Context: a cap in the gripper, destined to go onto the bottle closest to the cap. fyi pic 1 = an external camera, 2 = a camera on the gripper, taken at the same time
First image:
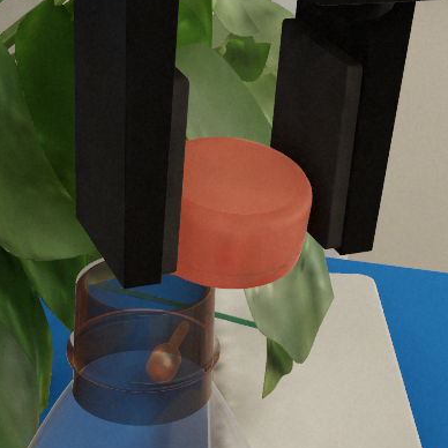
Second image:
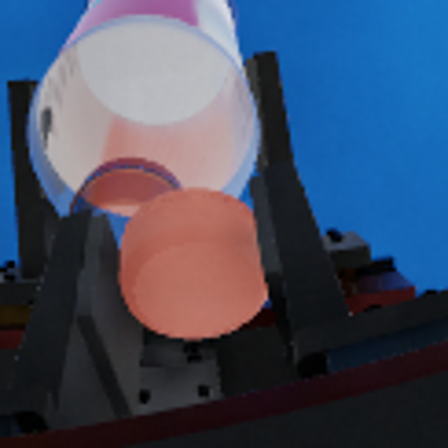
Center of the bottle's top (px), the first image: (146, 281)
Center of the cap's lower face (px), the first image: (222, 241)
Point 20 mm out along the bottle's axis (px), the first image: (150, 181)
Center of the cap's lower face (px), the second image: (193, 243)
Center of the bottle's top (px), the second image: (125, 251)
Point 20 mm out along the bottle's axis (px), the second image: (119, 299)
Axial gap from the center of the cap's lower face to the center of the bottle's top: 5.6 mm
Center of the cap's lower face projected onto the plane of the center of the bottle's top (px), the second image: (192, 231)
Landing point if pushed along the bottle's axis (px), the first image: (220, 267)
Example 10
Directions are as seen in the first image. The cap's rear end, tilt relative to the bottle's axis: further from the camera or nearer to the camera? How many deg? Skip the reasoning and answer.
Nearer, 10°
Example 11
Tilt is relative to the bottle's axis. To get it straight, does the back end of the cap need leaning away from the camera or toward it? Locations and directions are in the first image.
Away from the camera
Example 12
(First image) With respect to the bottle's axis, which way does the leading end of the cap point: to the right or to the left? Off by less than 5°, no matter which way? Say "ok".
ok
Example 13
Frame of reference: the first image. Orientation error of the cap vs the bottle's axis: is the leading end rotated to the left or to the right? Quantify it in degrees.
Left, 4°
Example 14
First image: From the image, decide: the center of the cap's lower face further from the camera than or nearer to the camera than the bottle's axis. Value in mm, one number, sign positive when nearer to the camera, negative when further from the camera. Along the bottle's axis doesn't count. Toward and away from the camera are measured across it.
-7.0
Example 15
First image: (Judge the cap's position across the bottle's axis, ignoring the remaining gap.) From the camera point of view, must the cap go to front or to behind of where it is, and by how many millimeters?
To front, 7.0 mm
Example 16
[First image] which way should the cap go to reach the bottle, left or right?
left
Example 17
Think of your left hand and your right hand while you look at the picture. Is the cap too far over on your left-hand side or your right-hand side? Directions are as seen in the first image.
It's too far over on the right-hand side.
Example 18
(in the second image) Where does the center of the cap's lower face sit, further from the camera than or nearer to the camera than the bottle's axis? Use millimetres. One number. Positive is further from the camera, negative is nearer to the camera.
-6.1
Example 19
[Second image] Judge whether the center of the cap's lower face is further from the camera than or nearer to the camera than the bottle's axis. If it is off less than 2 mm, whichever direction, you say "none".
Nearer
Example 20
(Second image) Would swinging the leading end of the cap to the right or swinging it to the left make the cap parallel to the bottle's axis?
Right
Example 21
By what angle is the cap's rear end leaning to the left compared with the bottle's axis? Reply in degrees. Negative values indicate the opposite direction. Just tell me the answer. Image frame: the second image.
-3
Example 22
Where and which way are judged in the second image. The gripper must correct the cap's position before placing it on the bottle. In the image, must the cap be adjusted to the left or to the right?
To the left
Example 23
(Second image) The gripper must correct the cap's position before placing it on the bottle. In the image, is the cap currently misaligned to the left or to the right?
To the right
